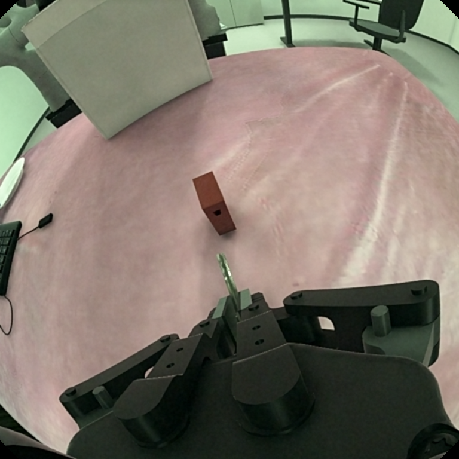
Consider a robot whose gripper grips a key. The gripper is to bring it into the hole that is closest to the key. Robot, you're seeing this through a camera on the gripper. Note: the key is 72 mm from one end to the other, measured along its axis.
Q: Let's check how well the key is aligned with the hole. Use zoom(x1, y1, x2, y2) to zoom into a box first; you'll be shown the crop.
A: zoom(160, 160, 300, 300)
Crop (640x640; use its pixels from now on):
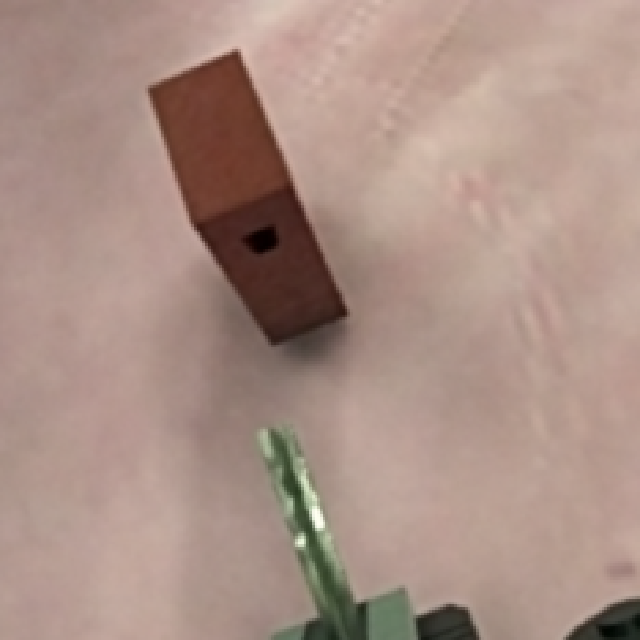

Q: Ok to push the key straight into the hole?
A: Not yet. Swing the key's back end 5° towards the camera, pivoting on its leading end. Move the key 8 mm right and 3 mm away from the camera. Then guide it straight in.

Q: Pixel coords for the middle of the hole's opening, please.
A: (262, 241)

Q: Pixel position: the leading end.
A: (275, 427)

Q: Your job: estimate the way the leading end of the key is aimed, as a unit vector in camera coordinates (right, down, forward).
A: [-0.33, -0.87, 0.35]

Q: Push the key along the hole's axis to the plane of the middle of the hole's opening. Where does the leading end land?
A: (213, 248)
